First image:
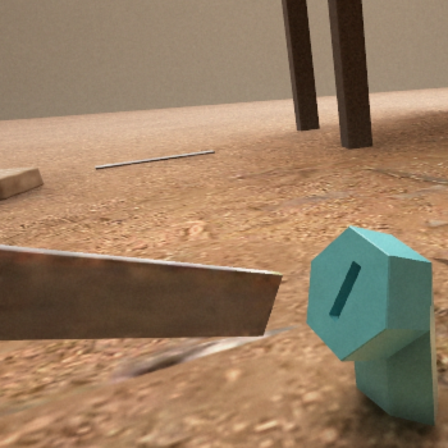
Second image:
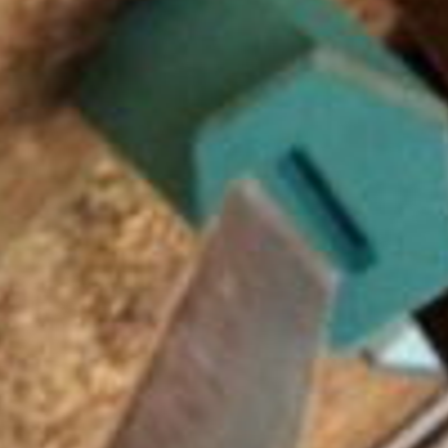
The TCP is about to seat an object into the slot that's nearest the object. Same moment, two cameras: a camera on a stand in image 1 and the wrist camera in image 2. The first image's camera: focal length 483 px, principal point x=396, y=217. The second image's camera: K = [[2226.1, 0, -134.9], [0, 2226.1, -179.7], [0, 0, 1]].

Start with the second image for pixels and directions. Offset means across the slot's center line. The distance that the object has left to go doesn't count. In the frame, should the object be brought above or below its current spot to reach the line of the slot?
Below
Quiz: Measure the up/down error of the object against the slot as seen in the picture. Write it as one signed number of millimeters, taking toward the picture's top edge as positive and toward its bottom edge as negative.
+3.0 mm
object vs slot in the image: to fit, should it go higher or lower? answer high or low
low
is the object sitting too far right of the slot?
no
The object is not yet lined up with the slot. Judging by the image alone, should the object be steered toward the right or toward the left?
Toward the right
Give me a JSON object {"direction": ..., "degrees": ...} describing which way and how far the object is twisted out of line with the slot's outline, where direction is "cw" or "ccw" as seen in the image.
{"direction": "ccw", "degrees": 7.2}
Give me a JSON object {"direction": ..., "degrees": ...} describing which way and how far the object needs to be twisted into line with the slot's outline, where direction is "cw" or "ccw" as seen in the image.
{"direction": "cw", "degrees": 7.2}
